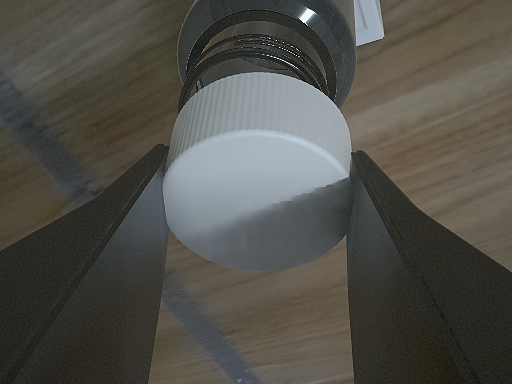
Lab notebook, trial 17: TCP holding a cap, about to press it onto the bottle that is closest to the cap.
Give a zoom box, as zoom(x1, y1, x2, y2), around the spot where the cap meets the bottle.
zoom(180, 40, 460, 320)
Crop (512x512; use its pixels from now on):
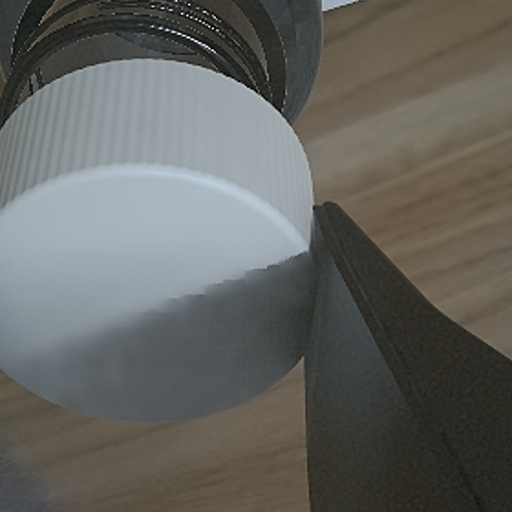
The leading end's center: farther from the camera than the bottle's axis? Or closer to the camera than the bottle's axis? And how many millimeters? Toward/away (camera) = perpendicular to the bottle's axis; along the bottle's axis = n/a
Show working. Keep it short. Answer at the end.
Leading end at (148, 197), bottle at (130, 148)
Gap along the axis ≈ 7.8 mm
Pushed straight on, it lands at (155, 163)
Its miss has a component of 9.0 px farther from the camera
Scale that way ≈ 7.18 px/mm
Offset = 9.0 / 7.18 = 1.3 mm
Answer: farther, 1.3 mm
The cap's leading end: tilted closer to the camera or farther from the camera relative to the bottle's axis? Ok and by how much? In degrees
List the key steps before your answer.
Leading end at (148, 197)
10 mm back along its center line: (144, 256)
If it were straight, that would be at (138, 247)
The difference has a component of 7.7 px farther from the camera
At about 7.51 px/mm, that's 7.7 / 7.51 = 1.0 mm
Its tail end leans asin(1.0 / 10) = 6° that way, so its leading end points closer to the camera
Answer: closer, 6°
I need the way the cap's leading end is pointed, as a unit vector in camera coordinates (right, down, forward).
[0.04, -0.69, 0.72]
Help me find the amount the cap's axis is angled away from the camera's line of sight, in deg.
39°
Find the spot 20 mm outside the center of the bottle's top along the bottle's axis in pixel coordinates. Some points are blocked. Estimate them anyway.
(107, 243)
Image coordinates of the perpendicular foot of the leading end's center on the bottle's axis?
(122, 182)
